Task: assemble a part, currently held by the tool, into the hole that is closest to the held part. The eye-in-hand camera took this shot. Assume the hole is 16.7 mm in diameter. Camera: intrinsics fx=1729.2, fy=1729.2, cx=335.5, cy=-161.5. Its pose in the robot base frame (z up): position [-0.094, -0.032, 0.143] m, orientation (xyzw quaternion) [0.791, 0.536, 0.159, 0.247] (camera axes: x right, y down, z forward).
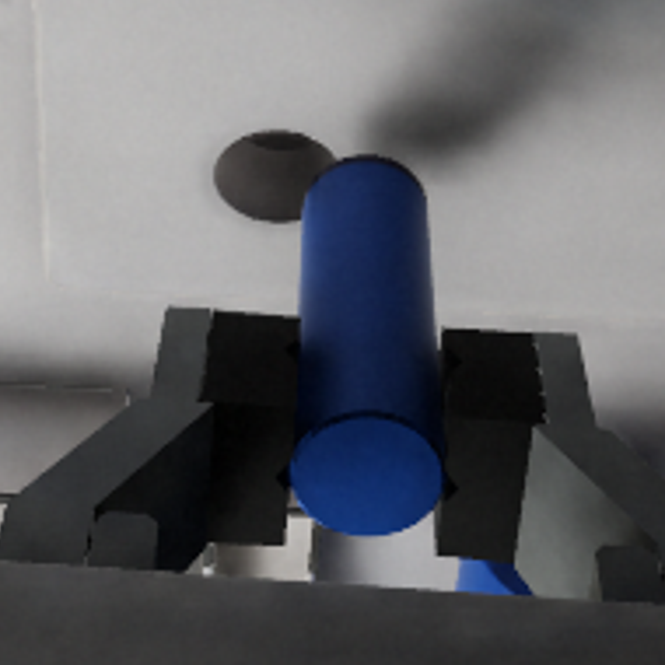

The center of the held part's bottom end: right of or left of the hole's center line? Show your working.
Leading end at (365, 206), hole at (278, 178)
Gap along the axis ≈ 8.4 mm
Pushed straight in, it lands at (365, 159)
Its miss has a component of 86.5 px right
Scale that way ≈ 7.62 px/mm
Offset = 86.5 / 7.62 = 11.4 mm
So: Right
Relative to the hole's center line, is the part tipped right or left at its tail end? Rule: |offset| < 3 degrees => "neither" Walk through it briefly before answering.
Leading end at (365, 206)
30 mm back along its center line: (366, 356)
If it were straight, that would be at (365, 403)
The difference has a component of 1.0 px left
At about 8.99 px/mm, that's 1.0 / 8.99 = 0.1 mm
Its tail end leans asin(0.1 / 30) = 0° that way
So: neither
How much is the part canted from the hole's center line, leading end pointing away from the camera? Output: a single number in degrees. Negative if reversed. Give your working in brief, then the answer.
If it were straight, the part would be seen about 46° from end-on
It's seen about 33° from end-on
Its tail end leans 46 - 33 = 13° closer to the camera, so its leading end points farther from the camera
So: 13
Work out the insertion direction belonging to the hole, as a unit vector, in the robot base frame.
[0.00, 0.00, -1.00]
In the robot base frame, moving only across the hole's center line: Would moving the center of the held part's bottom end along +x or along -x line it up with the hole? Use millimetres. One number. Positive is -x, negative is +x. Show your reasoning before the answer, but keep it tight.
Move right ≈ -11.3 mm, along [0.40, 0.92, 0.00]
Move farther from the camera ≈ 3.9 mm, along [0.92, -0.40, 0.00]
x: -11.3 × 0.4 + 3.9 × 0.92 = -0.9 mm
So: 0.9
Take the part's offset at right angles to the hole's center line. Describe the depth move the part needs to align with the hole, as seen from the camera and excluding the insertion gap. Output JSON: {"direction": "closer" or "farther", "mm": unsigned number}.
{"direction": "farther", "mm": 3.9}
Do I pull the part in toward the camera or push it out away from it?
Push it out away from the camera, 3.9 mm.
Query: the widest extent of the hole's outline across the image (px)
127
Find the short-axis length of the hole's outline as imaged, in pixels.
91
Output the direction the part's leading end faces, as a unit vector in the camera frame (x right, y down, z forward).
[0.01, -0.35, 0.94]
